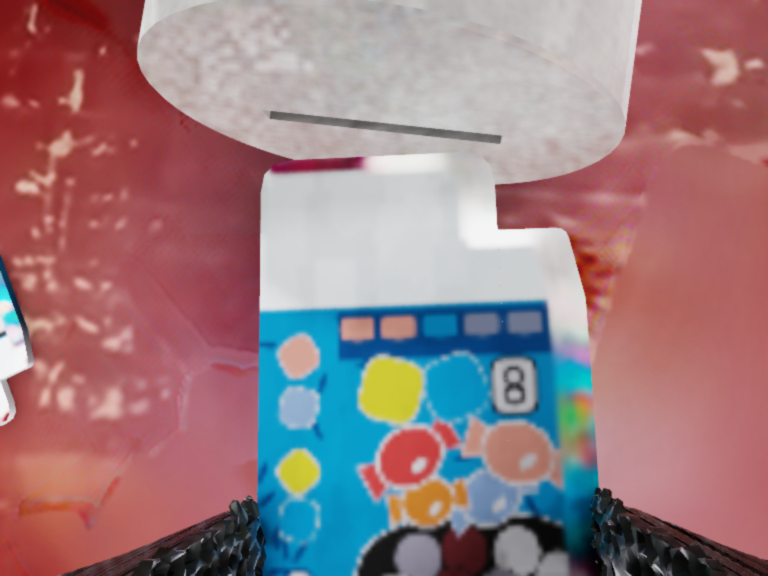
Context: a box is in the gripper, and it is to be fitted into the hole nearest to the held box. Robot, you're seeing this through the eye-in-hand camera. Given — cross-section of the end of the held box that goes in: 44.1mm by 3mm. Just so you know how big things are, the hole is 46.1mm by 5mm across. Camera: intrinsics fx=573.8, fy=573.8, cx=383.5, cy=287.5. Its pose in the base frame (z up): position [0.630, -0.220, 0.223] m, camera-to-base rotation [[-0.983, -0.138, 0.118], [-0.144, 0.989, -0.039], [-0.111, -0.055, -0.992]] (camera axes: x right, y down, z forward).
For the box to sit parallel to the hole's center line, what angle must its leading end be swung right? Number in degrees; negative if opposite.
9

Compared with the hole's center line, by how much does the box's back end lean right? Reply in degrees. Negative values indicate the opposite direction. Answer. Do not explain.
9

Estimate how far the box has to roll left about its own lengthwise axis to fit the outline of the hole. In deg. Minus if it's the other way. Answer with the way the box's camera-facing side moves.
1

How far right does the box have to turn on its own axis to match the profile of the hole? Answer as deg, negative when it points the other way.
-1

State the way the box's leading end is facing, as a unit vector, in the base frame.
[0.18, -0.98, -0.07]

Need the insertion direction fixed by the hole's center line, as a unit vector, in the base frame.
[0.00, -1.00, 0.00]

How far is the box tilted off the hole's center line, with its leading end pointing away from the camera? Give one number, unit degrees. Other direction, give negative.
6

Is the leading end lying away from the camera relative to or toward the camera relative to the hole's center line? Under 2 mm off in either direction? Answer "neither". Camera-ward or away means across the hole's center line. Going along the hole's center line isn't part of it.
neither

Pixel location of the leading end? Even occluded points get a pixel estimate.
(375, 158)

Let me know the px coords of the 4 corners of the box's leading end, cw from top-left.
(270, 161), (481, 149), (480, 155), (274, 166)

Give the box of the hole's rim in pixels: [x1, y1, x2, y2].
[261, 109, 502, 144]

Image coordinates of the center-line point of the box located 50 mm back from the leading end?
(381, 425)

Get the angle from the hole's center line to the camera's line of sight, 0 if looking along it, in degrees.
72°

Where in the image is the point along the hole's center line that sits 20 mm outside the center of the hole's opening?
(365, 229)

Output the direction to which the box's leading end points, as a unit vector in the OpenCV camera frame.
[-0.02, -0.99, 0.13]

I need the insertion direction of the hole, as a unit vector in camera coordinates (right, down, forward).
[0.14, -0.99, 0.04]

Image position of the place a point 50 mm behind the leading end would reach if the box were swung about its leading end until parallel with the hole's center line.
(336, 419)

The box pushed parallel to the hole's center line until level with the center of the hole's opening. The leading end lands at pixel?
(379, 126)

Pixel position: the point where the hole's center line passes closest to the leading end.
(376, 158)
